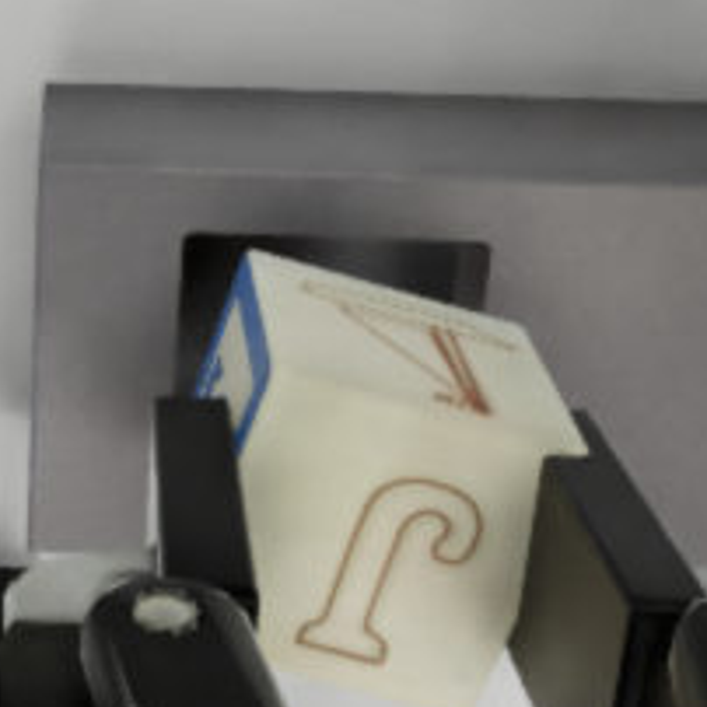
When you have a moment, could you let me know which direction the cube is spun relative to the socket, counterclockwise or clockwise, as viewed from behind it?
Clockwise
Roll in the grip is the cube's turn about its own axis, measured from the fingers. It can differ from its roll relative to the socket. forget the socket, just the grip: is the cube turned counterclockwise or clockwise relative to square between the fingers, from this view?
clockwise
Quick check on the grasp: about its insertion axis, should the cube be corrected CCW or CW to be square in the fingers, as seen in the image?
CCW
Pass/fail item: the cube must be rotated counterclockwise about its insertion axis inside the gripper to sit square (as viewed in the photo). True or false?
True
